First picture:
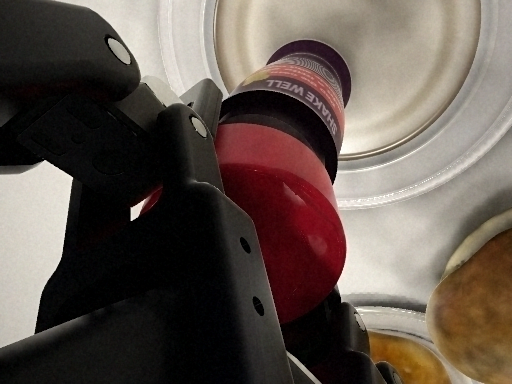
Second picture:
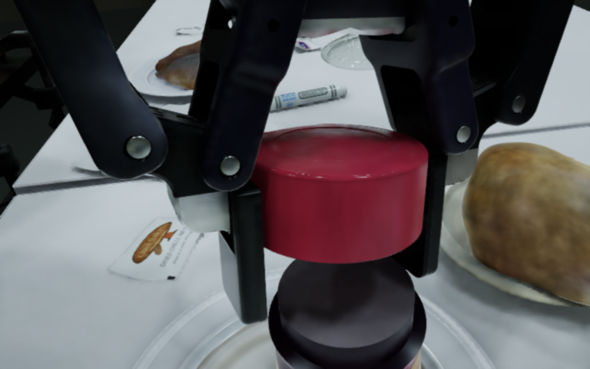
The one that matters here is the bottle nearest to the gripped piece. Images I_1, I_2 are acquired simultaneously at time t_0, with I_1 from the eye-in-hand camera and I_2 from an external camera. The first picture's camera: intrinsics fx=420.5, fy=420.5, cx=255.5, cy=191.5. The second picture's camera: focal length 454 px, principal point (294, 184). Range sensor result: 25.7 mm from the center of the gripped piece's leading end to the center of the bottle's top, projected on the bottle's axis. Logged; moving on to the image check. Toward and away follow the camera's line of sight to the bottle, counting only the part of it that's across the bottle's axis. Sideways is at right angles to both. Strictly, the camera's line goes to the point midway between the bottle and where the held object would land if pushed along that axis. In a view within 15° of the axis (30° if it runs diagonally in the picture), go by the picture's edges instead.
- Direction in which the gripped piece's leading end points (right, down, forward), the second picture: [0.01, 0.93, 0.36]
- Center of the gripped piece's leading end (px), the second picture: (331, 218)
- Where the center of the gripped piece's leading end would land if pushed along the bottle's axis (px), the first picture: (264, 166)
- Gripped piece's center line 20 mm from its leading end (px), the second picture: (332, 150)
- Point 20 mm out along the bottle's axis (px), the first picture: (240, 206)
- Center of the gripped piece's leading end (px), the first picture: (242, 207)

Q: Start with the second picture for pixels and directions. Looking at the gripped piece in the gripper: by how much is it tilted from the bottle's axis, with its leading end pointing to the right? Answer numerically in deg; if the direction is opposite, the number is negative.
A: -4
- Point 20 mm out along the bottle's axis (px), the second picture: (343, 240)

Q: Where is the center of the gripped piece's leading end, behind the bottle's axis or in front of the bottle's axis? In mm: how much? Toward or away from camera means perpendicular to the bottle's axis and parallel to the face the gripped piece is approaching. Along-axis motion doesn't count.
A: Behind, 3.0 mm

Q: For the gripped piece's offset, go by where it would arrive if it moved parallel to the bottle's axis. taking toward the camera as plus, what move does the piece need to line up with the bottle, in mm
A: +3.0 mm

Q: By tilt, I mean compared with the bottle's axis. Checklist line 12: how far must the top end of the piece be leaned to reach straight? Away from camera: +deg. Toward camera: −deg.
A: -14°
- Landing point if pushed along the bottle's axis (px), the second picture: (334, 281)
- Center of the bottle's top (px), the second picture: (345, 288)
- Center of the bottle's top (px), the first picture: (257, 175)
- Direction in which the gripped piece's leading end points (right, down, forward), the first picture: [0.01, -0.52, 0.85]

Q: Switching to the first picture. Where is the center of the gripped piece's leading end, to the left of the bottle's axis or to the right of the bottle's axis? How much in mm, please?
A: Right, 0.8 mm

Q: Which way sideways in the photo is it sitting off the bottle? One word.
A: right

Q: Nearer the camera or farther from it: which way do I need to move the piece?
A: Farther from it.

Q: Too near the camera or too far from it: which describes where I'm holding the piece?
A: Too near the camera.
